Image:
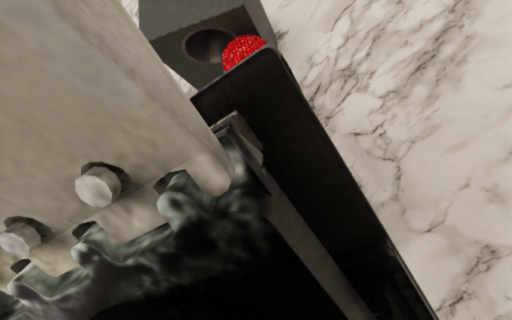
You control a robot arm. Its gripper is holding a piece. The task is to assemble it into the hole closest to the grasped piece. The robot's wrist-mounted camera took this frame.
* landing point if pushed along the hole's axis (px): (244, 42)
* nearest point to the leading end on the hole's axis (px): (212, 60)
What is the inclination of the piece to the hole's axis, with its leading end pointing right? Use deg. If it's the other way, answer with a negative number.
-5
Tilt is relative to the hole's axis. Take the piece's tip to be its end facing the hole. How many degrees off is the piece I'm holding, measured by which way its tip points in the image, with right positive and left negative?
-5°
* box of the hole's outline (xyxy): [184, 29, 237, 62]
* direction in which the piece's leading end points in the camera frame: [-0.20, -0.83, 0.51]
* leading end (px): (245, 55)
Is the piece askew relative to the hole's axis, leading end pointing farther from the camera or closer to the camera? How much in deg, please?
farther, 18 deg
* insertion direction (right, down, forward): [-0.12, -0.96, 0.24]
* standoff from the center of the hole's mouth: 11.9 mm
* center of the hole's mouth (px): (211, 47)
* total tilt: 18 deg
